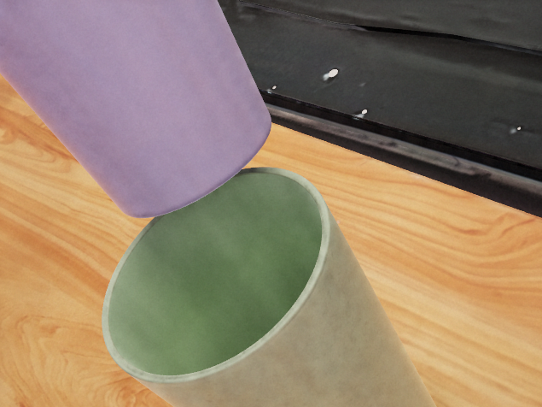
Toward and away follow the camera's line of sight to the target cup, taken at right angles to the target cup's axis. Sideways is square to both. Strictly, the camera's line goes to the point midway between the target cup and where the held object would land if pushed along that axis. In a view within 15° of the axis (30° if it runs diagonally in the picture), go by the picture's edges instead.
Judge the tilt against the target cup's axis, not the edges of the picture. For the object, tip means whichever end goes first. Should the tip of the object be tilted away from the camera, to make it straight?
Yes

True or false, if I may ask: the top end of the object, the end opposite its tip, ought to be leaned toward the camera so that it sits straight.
True

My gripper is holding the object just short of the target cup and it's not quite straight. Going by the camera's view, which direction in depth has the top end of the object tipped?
Away from the camera

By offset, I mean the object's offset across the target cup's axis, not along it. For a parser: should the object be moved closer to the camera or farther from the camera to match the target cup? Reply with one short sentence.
It should be moved closer to the camera.

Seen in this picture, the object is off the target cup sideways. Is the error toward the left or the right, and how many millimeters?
Toward the right, 19 mm

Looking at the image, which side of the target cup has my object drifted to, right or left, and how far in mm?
Right, 19 mm
